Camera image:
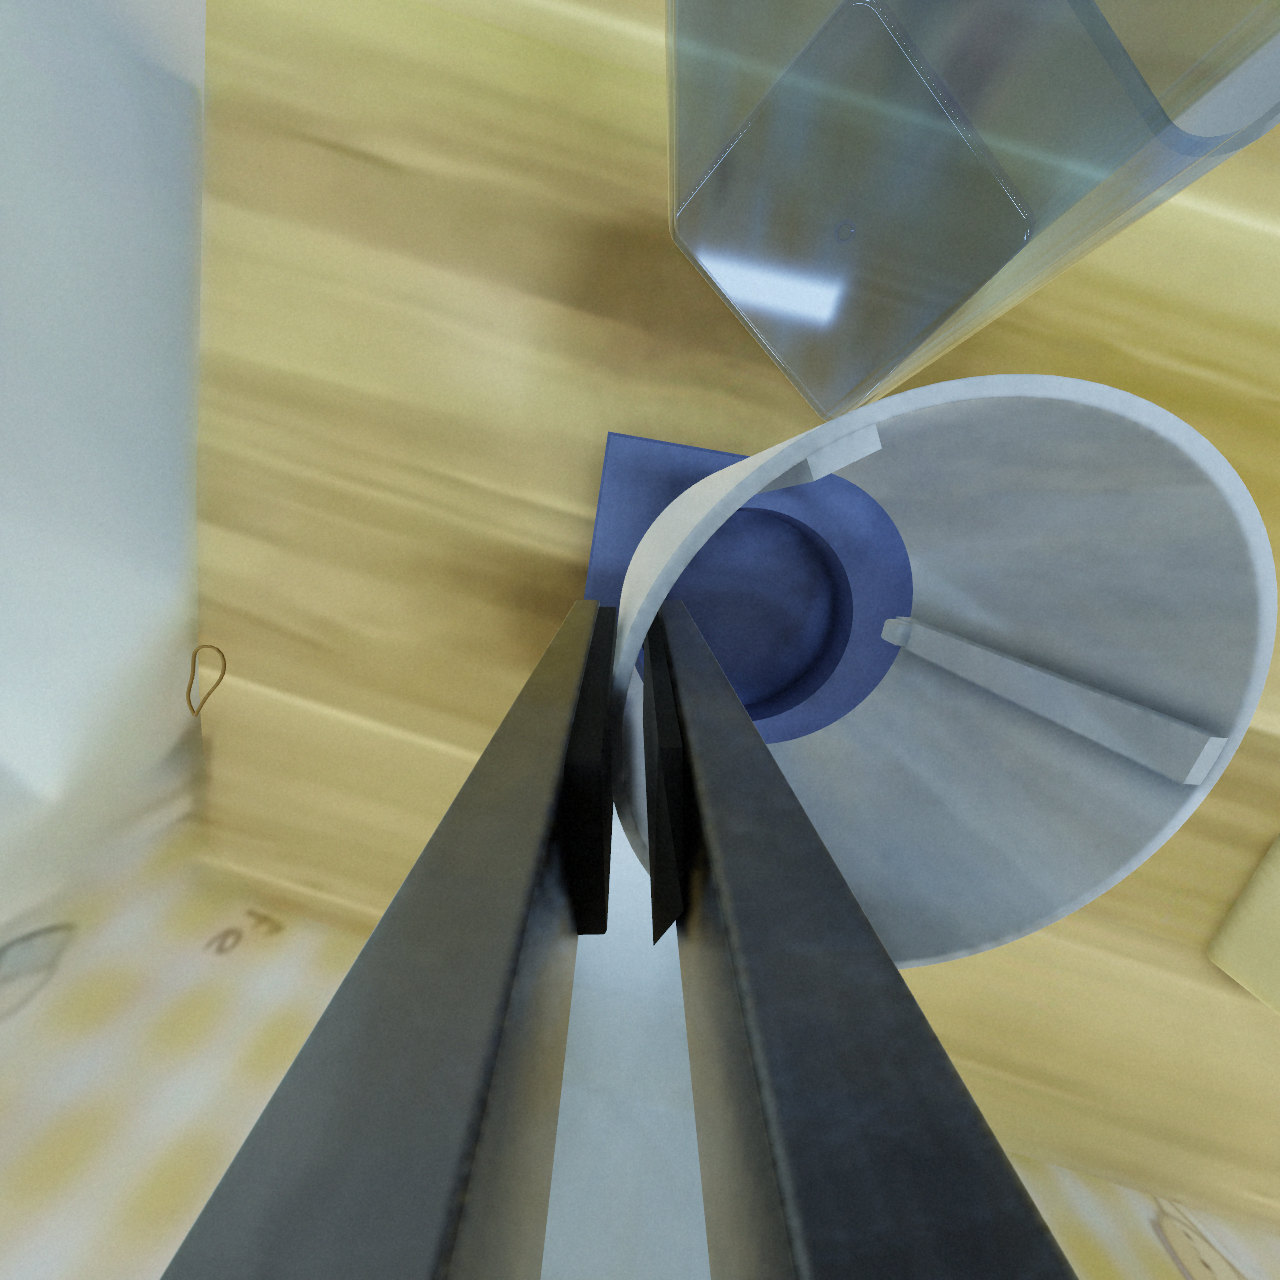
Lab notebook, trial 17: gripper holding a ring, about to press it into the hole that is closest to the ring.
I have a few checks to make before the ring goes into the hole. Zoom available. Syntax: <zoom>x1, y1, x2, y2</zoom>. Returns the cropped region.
<zoom>490, 280, 1050, 840</zoom>
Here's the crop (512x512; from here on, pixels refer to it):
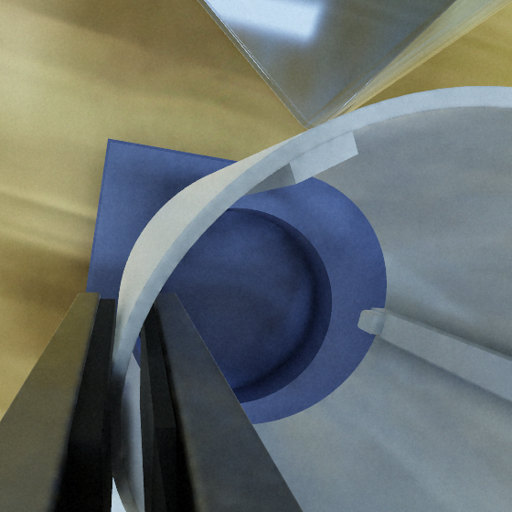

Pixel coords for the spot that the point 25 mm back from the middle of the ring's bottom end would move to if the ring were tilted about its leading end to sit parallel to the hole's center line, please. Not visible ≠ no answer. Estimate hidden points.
(280, 330)

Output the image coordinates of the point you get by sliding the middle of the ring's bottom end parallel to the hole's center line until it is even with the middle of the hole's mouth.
(230, 291)

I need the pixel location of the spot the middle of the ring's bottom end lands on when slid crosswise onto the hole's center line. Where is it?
(251, 339)

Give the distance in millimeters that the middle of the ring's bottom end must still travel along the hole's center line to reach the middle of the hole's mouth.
Hard to tell when looking along the axis: roughly 40 to 57 mm. A look from the side would settle it.

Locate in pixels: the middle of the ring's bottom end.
(255, 310)

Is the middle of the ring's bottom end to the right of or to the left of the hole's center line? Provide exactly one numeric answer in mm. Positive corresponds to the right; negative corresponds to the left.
0.4

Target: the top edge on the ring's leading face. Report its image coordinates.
(270, 161)

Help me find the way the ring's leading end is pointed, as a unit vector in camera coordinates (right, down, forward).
[-0.02, -0.31, 0.95]

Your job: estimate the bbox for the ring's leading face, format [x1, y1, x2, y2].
[118, 161, 393, 429]

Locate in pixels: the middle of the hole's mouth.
(228, 312)

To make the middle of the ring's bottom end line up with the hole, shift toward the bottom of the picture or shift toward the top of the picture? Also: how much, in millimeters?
8.9 mm down

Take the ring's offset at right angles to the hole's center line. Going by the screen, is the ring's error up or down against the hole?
The error is up on the screen.

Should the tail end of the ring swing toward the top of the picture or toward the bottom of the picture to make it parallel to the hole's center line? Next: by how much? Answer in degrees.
4° up

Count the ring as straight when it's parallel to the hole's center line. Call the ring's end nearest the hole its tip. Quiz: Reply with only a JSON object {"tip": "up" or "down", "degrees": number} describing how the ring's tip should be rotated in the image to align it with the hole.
{"tip": "down", "degrees": 4}

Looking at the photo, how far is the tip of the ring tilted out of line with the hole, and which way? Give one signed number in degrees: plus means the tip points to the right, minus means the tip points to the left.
-6°

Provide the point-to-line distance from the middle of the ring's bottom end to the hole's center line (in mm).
8.9
